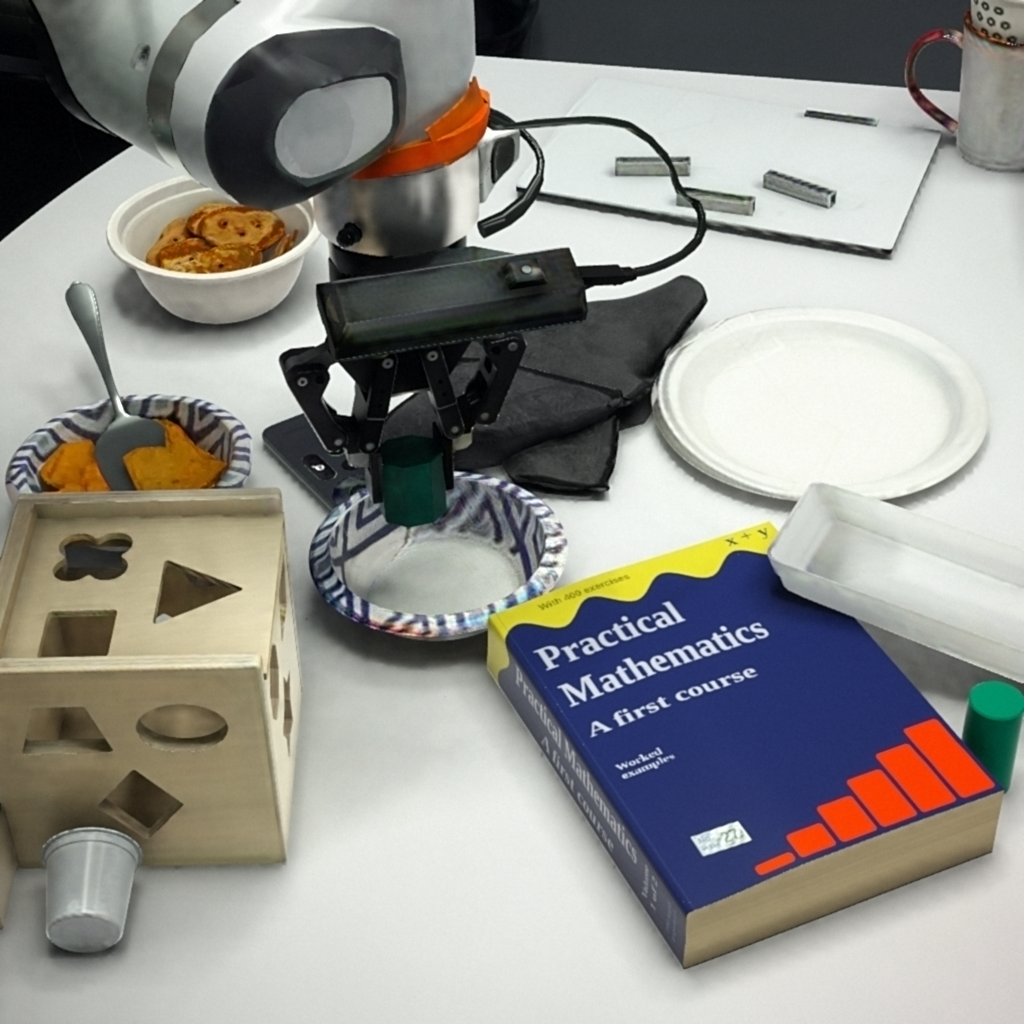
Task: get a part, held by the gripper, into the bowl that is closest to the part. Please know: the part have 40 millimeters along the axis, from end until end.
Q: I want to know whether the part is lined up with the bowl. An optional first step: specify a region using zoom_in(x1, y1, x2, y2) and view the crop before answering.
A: zoom_in(150, 240, 650, 740)
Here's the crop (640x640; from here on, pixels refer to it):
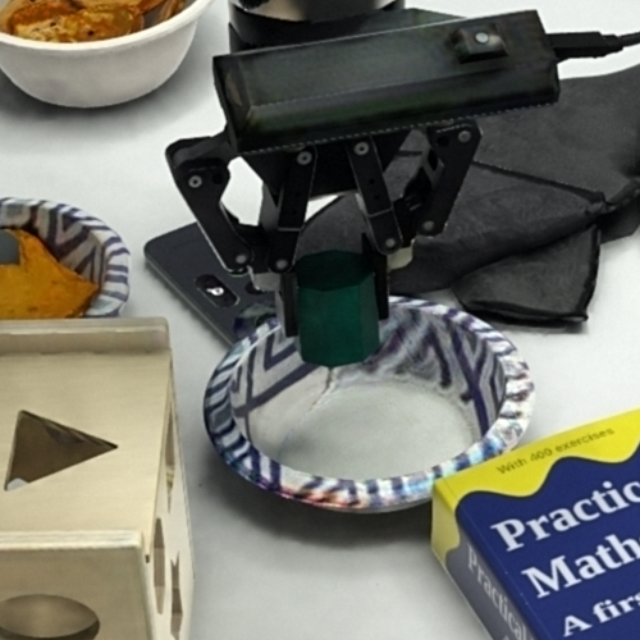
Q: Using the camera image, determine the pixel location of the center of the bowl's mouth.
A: [368, 389]
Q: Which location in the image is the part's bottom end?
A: [337, 346]
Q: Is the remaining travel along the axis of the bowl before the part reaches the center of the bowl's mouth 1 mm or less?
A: No
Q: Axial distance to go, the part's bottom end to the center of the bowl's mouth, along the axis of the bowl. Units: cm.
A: 2.23 cm
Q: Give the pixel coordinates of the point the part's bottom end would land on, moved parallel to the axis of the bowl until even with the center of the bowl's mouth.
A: [339, 383]
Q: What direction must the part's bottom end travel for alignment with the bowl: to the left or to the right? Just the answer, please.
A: Right
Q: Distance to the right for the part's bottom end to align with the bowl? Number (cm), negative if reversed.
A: 1.30
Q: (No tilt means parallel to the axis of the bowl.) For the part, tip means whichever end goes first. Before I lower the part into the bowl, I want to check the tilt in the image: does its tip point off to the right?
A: Yes
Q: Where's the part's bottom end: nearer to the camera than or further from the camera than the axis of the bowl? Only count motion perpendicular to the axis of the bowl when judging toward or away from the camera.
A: Further
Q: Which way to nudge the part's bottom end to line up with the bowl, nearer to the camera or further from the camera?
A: Nearer
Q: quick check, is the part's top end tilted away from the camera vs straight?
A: yes
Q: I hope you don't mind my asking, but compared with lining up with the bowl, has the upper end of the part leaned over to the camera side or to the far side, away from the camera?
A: Far side
